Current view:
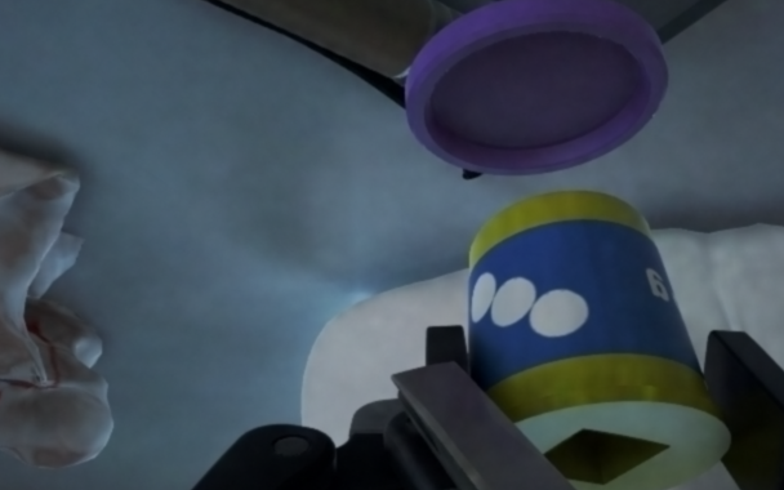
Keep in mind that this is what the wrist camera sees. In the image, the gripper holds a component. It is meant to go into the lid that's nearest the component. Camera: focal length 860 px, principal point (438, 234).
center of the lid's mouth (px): (535, 107)
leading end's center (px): (558, 245)
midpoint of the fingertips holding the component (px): (579, 369)
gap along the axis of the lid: 18.4 mm
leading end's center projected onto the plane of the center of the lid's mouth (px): (548, 172)
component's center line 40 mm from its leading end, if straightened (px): (584, 432)
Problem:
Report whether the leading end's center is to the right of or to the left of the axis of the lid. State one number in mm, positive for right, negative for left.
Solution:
+0.7
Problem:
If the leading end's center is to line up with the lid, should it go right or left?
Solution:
left
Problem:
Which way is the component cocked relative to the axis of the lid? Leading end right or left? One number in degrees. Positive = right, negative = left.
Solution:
-1
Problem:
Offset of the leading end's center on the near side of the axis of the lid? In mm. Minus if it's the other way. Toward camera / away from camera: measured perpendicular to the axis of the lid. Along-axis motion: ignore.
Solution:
-24.6
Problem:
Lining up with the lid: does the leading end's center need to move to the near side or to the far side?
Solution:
near side
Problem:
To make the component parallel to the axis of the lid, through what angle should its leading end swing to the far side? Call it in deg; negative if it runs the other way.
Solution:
-9
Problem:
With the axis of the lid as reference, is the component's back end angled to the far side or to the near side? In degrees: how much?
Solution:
near side, 9°
